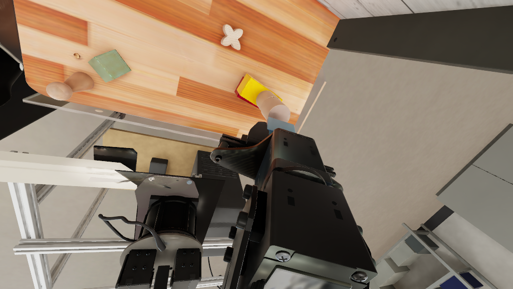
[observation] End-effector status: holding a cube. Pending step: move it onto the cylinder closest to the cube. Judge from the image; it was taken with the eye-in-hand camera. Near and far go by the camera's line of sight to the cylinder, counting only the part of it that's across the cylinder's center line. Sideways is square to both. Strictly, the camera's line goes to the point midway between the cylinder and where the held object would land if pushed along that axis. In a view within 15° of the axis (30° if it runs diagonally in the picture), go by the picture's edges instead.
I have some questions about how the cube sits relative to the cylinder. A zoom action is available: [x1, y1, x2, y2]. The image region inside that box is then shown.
[220, 70, 320, 170]
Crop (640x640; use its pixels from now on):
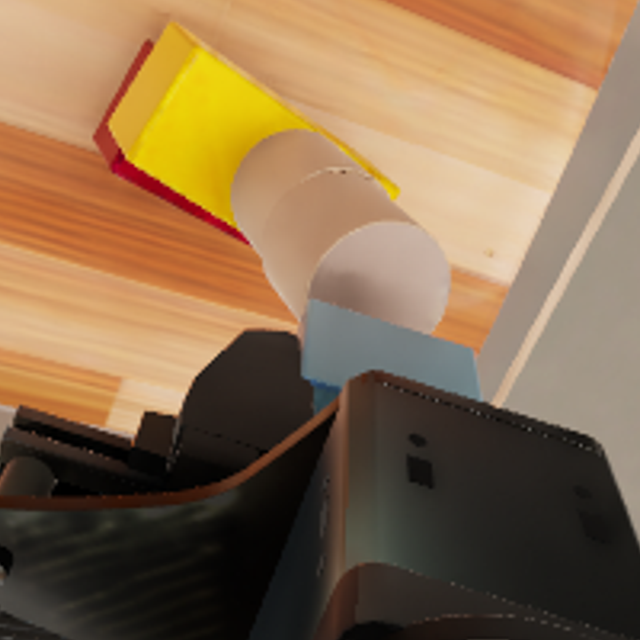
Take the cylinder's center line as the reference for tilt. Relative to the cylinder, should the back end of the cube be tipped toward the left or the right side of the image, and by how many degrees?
Toward the right side, 16 degrees
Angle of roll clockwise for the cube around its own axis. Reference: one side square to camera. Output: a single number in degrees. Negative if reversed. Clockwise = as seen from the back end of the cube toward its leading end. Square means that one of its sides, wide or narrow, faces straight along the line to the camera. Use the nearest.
+19
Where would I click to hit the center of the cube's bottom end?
(361, 397)
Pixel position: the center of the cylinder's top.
(379, 297)
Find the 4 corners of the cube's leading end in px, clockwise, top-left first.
(309, 294), (475, 347), (409, 491), (255, 444)
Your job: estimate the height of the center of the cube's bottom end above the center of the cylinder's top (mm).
22 mm
